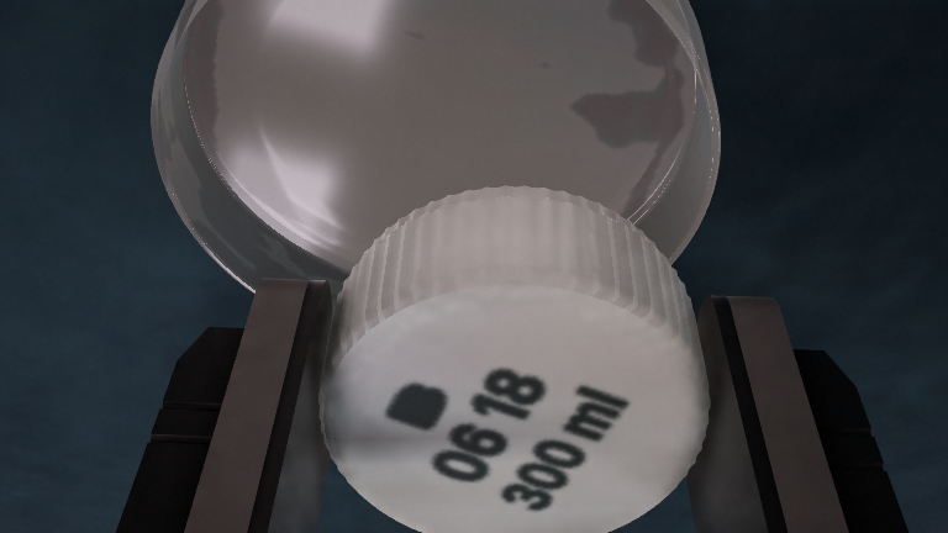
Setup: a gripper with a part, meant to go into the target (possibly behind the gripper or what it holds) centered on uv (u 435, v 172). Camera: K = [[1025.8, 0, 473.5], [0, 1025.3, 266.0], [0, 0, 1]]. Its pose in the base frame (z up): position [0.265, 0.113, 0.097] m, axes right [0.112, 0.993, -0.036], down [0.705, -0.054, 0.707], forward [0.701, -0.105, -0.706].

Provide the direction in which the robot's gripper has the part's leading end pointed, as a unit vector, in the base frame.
[0.13, -0.02, -0.99]
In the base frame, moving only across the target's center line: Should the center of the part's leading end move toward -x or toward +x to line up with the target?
-x
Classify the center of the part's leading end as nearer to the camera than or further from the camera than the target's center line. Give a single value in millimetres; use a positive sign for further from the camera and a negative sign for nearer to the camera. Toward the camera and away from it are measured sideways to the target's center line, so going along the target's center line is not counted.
18.0
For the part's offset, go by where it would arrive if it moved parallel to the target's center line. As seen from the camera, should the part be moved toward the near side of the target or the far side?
near
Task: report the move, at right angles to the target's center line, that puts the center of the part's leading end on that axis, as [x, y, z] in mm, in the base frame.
[-19.2, -6.7, 0.0]
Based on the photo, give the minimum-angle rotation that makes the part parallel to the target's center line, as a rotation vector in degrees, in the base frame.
[1, 7, 0]
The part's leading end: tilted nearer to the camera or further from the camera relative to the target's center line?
further
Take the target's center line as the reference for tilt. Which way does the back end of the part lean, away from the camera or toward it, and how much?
Toward the camera, 7.4 degrees.
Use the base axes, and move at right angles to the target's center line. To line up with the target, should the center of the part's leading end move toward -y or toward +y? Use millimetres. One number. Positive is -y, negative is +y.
6.7
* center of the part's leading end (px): (512, 324)
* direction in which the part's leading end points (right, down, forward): [0.03, -0.61, 0.79]
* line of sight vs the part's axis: 40.9°
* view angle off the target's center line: 40.1°
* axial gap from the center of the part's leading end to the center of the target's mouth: 5.1 mm
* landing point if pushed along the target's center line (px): (512, 292)
